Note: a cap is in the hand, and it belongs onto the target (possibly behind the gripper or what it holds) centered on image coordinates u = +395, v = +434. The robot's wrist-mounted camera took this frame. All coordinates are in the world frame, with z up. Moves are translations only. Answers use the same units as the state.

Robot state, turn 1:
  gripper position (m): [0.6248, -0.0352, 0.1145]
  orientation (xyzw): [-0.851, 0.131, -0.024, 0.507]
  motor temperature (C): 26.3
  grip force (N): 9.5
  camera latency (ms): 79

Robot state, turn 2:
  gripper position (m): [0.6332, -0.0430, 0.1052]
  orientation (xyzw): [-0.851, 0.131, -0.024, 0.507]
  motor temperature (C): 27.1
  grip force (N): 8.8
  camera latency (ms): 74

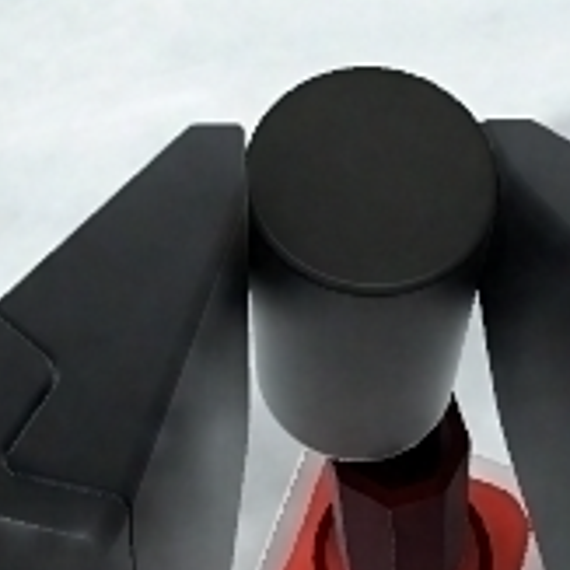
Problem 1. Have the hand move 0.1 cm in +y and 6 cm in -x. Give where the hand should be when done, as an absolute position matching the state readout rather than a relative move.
[0.5732, -0.0420, 0.1052]
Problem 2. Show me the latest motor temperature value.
27.1 C
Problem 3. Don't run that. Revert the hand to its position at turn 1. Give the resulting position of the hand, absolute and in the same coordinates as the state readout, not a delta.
[0.6248, -0.0352, 0.1145]
